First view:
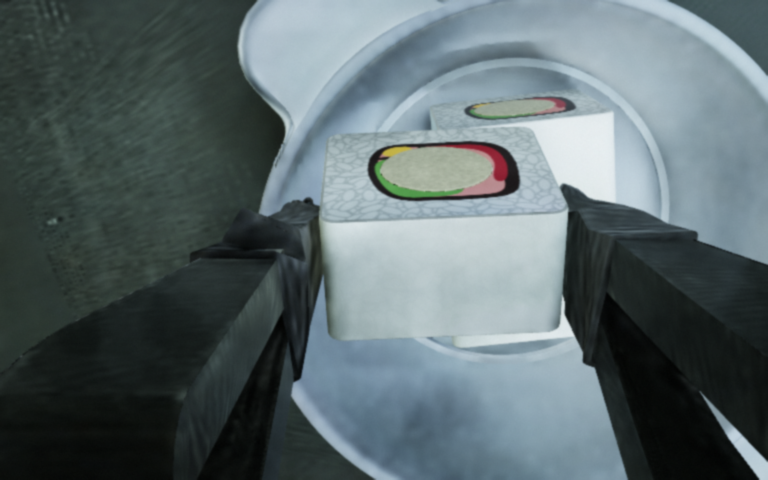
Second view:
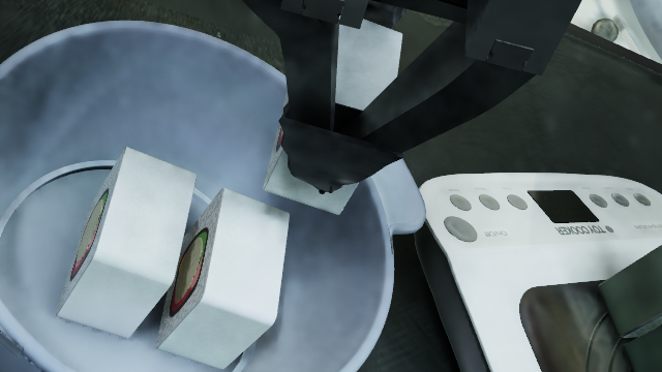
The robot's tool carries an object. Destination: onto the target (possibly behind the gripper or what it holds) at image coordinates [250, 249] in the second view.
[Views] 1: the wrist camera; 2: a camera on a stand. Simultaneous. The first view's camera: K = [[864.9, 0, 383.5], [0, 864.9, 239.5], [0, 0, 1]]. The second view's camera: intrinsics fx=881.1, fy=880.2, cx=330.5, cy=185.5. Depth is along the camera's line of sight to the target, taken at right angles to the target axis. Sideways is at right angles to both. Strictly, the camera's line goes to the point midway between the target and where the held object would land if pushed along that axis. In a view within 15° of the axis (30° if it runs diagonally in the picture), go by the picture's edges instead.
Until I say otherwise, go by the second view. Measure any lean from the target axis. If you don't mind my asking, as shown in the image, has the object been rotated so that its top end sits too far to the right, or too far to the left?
Its top end sits 9° too far to the left.
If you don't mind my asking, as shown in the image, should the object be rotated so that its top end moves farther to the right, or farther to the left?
Its top end should move 9° farther to the right.
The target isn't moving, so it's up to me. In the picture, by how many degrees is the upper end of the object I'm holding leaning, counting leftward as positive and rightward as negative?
9°
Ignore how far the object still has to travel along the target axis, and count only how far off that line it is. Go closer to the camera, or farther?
Closer.
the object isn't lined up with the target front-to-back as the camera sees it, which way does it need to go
forward, toward the camera
